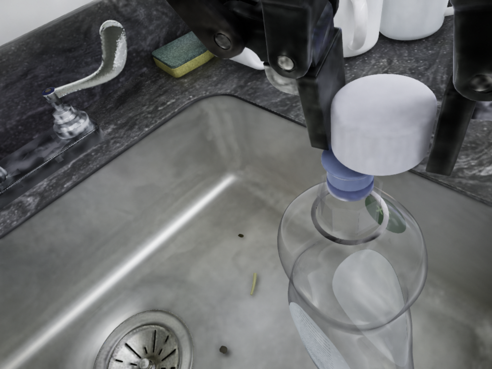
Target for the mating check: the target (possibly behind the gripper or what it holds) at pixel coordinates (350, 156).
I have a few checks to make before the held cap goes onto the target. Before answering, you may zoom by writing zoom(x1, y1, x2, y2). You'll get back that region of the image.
zoom(300, 60, 480, 240)
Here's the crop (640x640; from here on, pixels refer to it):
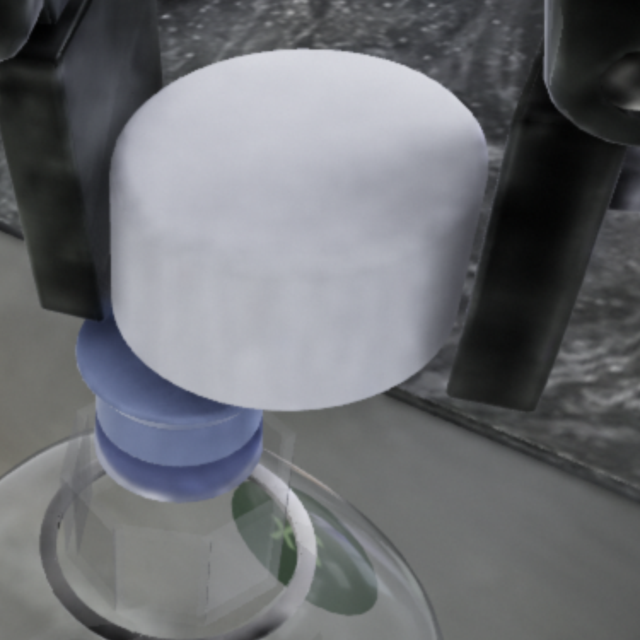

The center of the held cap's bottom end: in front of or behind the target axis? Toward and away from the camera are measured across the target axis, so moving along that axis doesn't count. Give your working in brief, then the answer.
Lower end at (277, 291), target at (179, 342)
Gap along the axis ≈ 3.3 mm
Pushed straight on, it lands at (275, 315)
Its miss has a component of 29.6 px away from the viewer
Scale that way ≈ 6.89 px/mm
Offset = 29.6 / 6.89 = 4.3 mm
So: behind

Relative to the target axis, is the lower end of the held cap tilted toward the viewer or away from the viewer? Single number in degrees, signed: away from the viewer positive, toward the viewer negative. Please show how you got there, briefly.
If it were straight, the held cap would be seen about 48° from end-on
It's seen about 47° from end-on
Its upper end leans 48 - 47 = 1° toward the viewer, so its lower end points away from the viewer
So: 1

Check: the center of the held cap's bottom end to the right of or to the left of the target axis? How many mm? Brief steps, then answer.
Lower end at (277, 291), target at (179, 342)
Gap along the axis ≈ 3.3 mm
Pushed straight on, it lands at (275, 315)
Its miss has a component of 93.4 px to the right
Scale that way ≈ 10.46 px/mm
Offset = 93.4 / 10.46 = 8.9 mm
So: right, 8.9 mm
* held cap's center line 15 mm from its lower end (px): (290, 169)
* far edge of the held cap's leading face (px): (281, 187)
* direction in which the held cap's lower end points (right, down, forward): [0.21, 0.64, 0.74]
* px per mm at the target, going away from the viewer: 7.0
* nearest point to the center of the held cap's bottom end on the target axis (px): (180, 318)
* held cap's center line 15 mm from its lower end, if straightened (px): (291, 166)
